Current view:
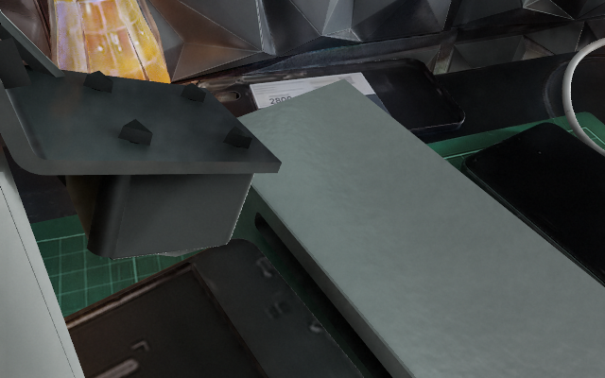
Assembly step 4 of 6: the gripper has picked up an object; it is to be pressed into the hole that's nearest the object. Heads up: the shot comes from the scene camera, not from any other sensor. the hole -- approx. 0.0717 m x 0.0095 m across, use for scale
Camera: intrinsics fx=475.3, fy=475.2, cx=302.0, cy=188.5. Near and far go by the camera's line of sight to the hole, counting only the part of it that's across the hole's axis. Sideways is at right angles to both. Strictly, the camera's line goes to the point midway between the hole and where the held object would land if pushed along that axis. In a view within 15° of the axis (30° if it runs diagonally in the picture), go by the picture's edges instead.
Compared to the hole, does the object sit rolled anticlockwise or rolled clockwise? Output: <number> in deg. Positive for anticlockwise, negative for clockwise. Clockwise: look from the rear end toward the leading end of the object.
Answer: +5.1

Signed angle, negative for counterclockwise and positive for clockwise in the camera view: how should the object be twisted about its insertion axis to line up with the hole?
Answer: 5.1°

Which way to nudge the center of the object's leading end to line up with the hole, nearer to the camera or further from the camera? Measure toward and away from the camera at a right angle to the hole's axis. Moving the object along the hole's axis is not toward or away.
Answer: nearer

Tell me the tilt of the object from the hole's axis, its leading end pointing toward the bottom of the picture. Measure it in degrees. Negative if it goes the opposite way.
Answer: +0.1

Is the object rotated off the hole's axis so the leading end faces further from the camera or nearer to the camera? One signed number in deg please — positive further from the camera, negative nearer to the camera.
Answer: -0.3

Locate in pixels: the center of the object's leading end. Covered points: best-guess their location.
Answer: [306, 305]

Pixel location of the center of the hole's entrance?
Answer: [321, 299]

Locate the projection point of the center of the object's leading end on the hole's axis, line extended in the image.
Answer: [313, 304]

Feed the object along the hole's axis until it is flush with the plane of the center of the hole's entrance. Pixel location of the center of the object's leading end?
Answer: [313, 301]

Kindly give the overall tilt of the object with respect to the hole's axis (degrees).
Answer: 0.4
